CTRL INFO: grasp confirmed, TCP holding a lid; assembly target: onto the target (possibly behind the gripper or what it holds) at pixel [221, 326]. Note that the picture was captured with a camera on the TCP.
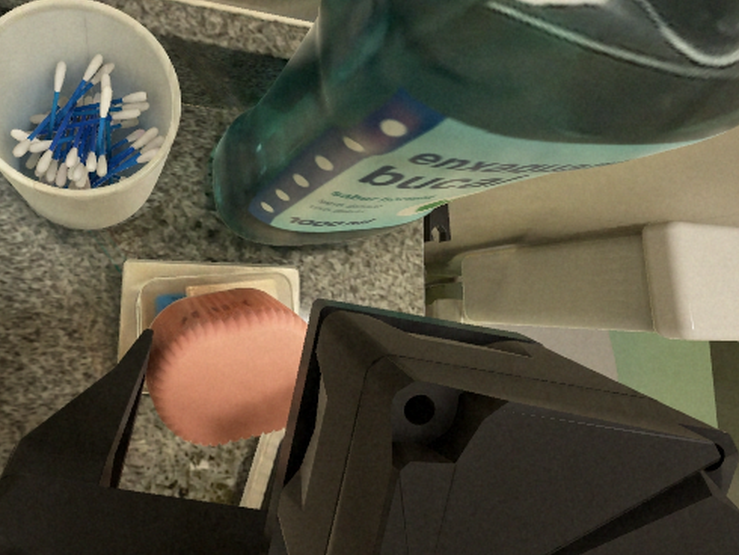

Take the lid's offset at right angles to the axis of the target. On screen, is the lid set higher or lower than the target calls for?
lower
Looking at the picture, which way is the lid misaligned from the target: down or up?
Down
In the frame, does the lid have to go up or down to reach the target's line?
It has to go up in the frame.
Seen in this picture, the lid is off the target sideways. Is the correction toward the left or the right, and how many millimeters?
Toward the right, 6.8 mm
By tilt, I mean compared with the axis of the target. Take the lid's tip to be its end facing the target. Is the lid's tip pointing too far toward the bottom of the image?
No
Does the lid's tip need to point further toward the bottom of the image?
Yes
